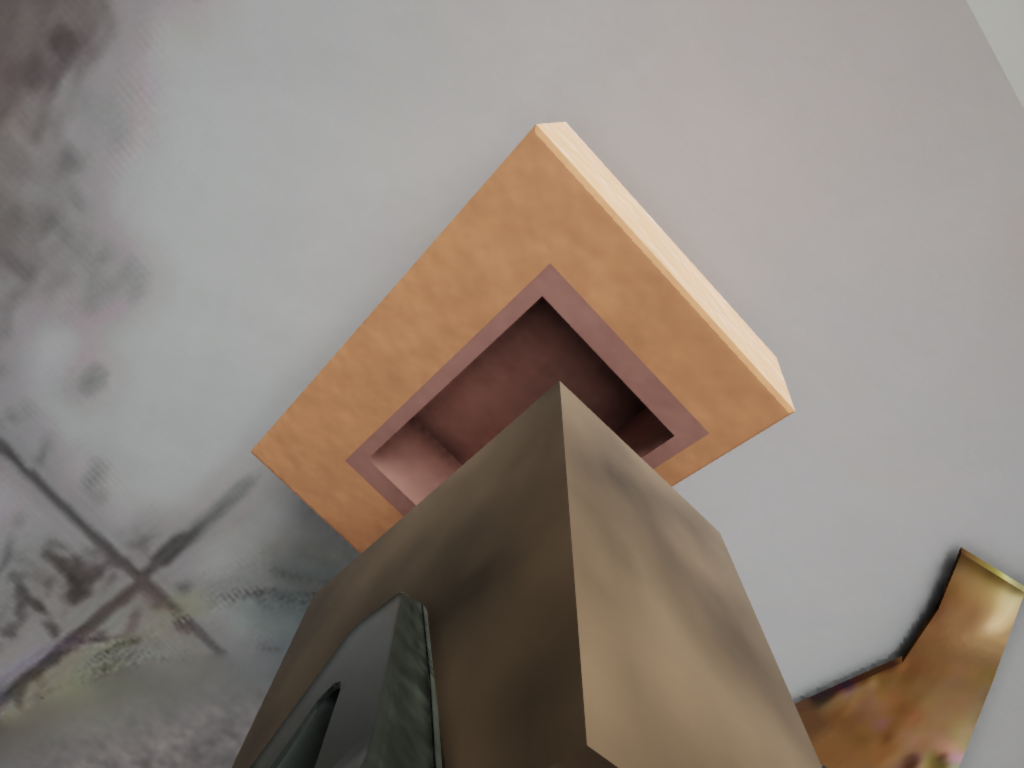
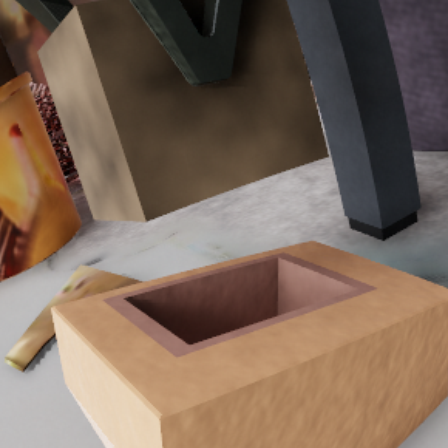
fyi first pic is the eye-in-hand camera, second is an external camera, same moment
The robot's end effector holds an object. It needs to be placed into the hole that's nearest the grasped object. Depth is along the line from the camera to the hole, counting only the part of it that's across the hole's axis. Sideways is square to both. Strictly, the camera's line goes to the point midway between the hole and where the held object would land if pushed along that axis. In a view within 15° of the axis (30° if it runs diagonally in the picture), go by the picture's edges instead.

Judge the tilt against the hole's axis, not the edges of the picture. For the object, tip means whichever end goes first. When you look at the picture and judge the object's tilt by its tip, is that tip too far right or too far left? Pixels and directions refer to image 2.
The tip is too far right.
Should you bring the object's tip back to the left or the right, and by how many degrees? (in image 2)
The left, 12.9°
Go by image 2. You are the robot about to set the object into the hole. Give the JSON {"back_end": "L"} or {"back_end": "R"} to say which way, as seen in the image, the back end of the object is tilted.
{"back_end": "L"}
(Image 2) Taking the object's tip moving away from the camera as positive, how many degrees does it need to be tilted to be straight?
2.0°
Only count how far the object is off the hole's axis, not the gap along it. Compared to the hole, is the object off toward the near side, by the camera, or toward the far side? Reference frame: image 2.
Toward the far side, 6 mm.
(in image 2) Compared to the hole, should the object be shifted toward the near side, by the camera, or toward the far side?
Toward the near side, 6 mm.
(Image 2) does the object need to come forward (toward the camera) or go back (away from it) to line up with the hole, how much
forward, 6 mm
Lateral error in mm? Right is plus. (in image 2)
-11 mm
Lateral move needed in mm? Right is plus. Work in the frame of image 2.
11 mm
